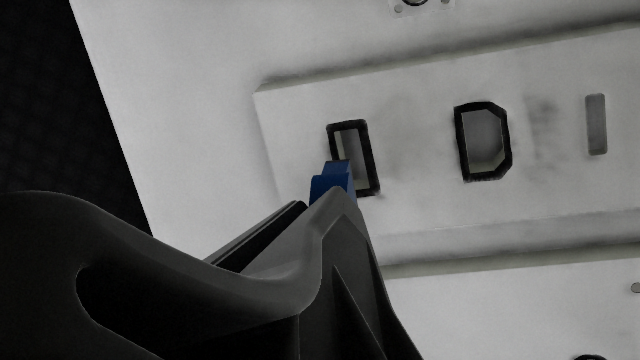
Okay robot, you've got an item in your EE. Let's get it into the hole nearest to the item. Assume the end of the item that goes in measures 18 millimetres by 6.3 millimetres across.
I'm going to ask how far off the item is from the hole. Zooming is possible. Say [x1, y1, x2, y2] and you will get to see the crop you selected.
[280, 120, 430, 270]
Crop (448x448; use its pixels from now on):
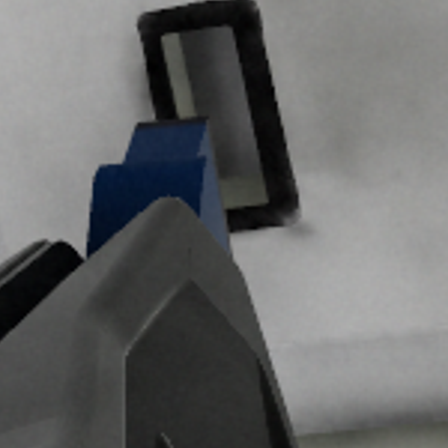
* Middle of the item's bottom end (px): [189, 211]
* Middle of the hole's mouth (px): [214, 122]
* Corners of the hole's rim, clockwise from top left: [157, 35], [232, 24], [270, 207], [198, 216]
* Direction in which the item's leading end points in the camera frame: [0.16, -0.47, 0.87]
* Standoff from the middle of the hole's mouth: 20.3 mm
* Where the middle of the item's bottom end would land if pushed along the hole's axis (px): [220, 121]
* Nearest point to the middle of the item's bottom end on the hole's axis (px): [183, 212]
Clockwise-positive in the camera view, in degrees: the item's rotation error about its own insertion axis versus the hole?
3°
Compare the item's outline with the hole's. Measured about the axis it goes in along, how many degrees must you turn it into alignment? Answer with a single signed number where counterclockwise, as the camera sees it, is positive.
+3 degrees
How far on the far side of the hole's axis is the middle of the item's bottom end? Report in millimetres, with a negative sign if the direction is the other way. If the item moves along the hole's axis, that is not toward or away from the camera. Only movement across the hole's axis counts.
-0.3
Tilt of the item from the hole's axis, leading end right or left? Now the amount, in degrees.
Left, 2°
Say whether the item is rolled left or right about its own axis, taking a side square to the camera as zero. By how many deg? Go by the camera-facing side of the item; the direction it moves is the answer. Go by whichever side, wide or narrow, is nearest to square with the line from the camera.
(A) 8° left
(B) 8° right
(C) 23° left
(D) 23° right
C
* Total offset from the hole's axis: 0.5 mm
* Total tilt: 4°
